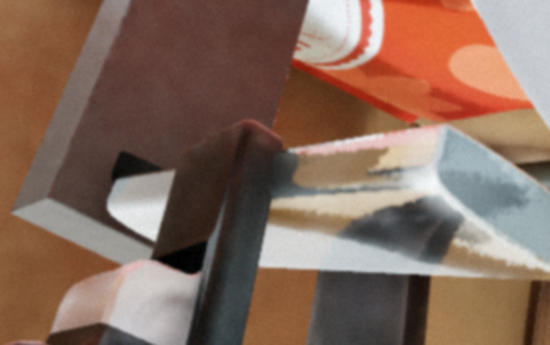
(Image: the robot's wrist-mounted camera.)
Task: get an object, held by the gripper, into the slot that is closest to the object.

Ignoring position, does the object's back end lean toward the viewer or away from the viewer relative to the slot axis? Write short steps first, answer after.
If it were straight, the object would be seen about 31° from end-on
It's seen about 28° from end-on
Its back end leans 31 - 28 = 3° toward the viewer, so its leading end points away from the viewer
Answer: toward
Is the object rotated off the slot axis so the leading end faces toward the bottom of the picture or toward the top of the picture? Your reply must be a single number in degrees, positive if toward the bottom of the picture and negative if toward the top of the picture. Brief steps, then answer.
Leading end at (167, 223)
50 mm back along its center line: (308, 217)
If it were straight, that would be at (315, 188)
The difference has a component of 25.9 px toward the bottom of the picture
At about 6.02 px/mm, that's 25.9 / 6.02 = 4.3 mm
Its back end leans asin(4.3 / 50) = 5° that way, so its leading end points toward the top of the picture
Answer: -5
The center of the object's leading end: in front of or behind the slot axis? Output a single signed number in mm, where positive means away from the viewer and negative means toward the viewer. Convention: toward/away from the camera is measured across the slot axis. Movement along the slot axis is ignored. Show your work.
Leading end at (167, 223), slot at (168, 194)
Gap along the axis ≈ 14.5 mm
Pushed straight in, it lands at (136, 230)
Its miss has a component of 39.5 px toward the viewer
Scale that way ≈ 3.62 px/mm
Offset = 39.5 / 3.62 = 10.9 mm
Answer: -10.9
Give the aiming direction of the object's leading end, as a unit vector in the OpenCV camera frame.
[-0.52, 0.15, 0.84]
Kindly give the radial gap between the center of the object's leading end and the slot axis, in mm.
12.6
